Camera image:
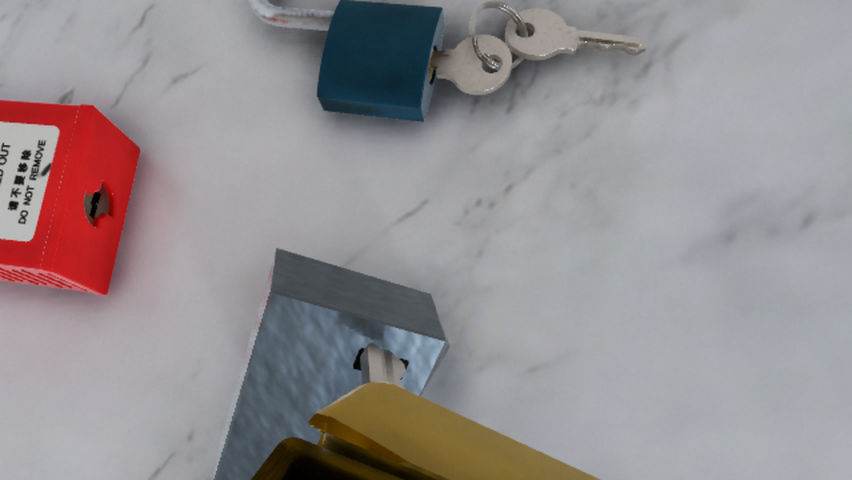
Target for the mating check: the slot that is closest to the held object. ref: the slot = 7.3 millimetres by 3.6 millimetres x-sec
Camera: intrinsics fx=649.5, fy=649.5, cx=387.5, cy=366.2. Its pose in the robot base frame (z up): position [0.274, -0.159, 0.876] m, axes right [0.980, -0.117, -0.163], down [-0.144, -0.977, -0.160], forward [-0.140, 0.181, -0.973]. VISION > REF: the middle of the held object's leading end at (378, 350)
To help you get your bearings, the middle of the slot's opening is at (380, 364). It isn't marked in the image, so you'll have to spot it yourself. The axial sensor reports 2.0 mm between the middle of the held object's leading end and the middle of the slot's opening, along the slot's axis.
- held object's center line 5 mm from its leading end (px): (381, 370)
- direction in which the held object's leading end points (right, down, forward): [-0.08, -0.55, 0.83]
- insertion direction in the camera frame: [-0.09, -0.54, 0.84]
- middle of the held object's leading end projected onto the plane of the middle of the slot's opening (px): (377, 342)
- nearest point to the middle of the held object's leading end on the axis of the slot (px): (382, 372)
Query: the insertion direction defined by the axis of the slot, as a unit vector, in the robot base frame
[-0.13, 0.69, -0.71]
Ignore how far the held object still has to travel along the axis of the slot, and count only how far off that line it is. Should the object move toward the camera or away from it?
away
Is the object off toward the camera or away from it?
toward
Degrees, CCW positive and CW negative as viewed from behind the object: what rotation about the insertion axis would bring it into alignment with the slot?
6.9°
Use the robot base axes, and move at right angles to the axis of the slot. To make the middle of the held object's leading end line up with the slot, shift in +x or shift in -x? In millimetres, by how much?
0 mm
